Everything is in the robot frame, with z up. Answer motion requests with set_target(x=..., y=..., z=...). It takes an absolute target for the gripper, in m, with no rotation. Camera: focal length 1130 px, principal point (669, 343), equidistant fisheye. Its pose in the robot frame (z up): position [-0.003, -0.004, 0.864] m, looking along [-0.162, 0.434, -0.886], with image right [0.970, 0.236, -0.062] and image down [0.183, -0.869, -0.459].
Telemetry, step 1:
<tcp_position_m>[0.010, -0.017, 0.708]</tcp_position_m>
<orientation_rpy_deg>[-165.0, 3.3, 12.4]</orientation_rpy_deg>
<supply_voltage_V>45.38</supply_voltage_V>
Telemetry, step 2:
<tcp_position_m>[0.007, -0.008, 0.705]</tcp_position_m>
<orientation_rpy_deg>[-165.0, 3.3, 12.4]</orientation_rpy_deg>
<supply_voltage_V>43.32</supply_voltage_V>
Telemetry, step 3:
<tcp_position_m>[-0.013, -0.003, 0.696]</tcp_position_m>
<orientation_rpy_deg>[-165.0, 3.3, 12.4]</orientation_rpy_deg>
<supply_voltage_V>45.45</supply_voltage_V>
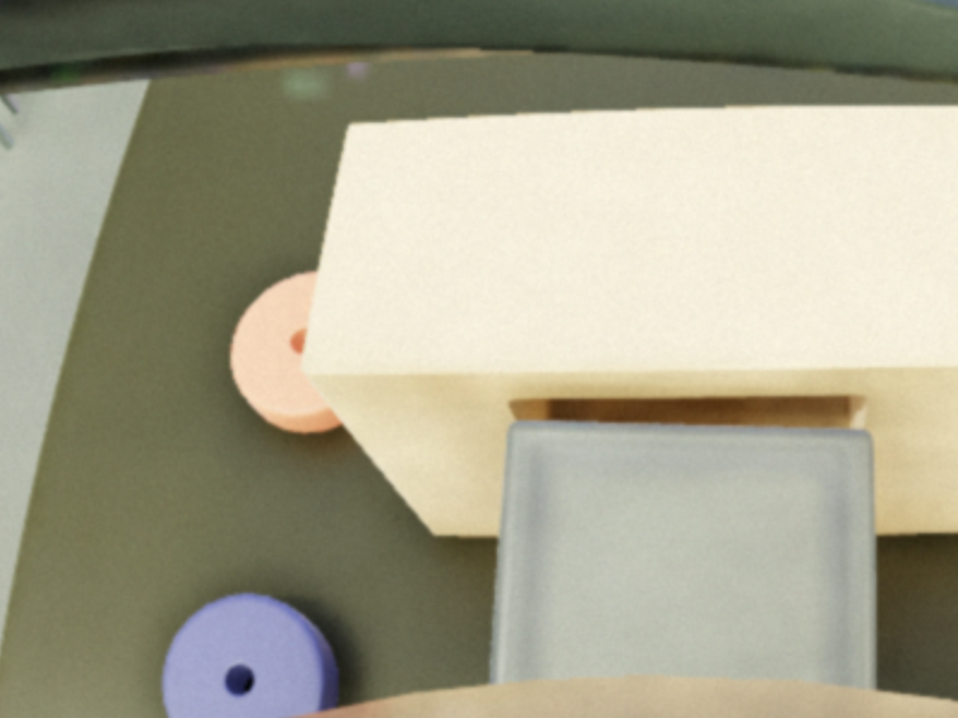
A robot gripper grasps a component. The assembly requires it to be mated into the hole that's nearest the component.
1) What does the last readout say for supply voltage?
45.45 V
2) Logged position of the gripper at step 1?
[0.010, -0.017, 0.708]
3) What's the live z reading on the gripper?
0.696 m
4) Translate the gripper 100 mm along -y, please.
set_target(x=-0.013, y=-0.103, z=0.696)
